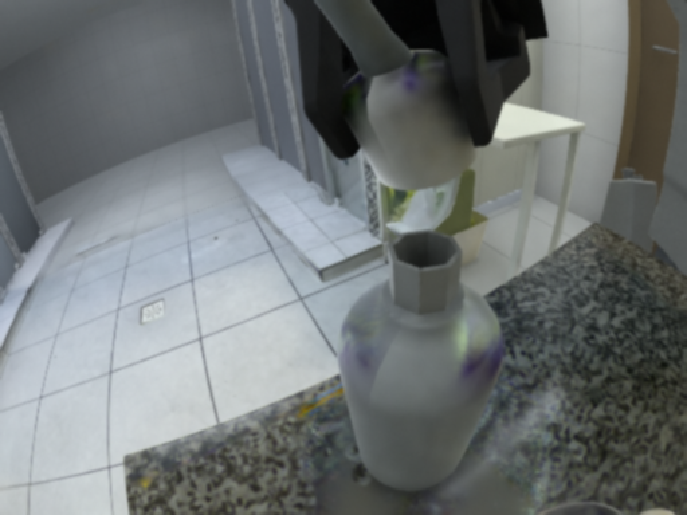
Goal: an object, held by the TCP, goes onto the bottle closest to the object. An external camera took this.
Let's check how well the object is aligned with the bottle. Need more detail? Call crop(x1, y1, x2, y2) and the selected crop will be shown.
crop(240, 0, 630, 390)
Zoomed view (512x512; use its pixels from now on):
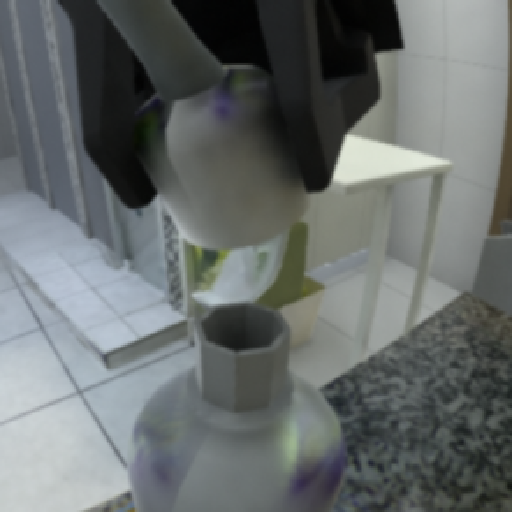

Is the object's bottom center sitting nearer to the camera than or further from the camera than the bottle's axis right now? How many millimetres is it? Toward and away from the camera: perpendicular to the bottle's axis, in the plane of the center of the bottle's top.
0.3 mm further

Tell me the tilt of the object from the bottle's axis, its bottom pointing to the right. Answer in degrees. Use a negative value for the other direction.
16

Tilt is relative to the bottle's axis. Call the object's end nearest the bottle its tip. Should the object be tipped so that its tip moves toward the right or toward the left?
Its tip should move toward the left.

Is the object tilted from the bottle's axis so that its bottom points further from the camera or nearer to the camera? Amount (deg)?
18 degrees further

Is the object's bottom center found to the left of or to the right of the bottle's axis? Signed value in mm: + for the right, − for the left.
0.3

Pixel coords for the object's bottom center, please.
[243, 200]

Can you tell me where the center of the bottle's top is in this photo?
[242, 326]

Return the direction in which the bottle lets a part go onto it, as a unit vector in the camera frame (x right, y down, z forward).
[0.12, 0.81, 0.57]

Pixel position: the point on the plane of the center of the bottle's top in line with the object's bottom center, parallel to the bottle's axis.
[243, 325]

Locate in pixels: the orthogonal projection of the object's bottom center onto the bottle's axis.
[241, 201]
